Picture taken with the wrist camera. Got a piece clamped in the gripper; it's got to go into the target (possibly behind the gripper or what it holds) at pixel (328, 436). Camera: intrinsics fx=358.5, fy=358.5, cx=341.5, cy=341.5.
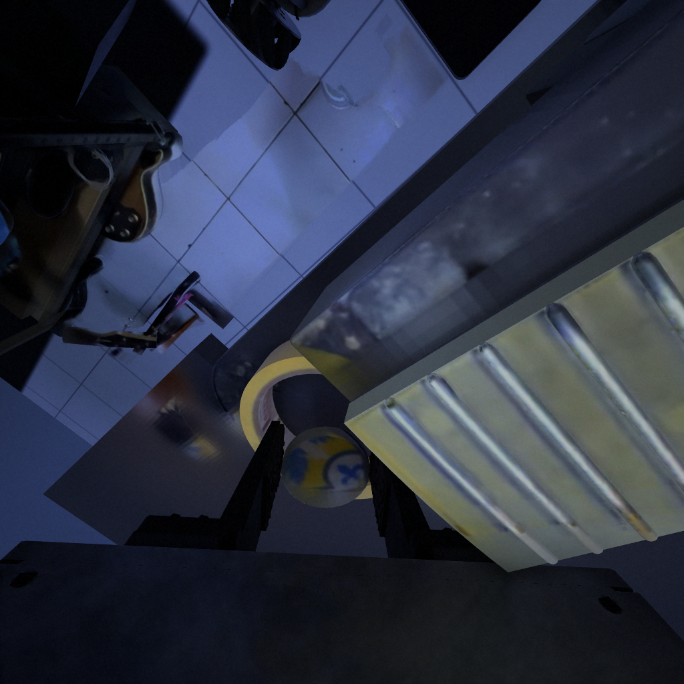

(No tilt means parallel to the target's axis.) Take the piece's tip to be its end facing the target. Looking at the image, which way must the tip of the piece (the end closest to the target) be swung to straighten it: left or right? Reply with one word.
right
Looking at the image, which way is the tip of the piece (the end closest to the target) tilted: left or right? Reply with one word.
left
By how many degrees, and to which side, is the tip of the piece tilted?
10.7° to the left
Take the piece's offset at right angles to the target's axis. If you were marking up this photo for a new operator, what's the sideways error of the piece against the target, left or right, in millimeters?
Right, 3.2 mm
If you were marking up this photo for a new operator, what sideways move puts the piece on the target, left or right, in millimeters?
Left, 3.2 mm
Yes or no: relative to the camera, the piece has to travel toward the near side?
Yes
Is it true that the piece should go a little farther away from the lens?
No
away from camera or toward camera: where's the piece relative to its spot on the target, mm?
away from camera, 7.3 mm
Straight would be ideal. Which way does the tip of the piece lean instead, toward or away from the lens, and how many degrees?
Away from the lens, 14.1°
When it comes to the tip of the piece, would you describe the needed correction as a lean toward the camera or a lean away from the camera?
Toward
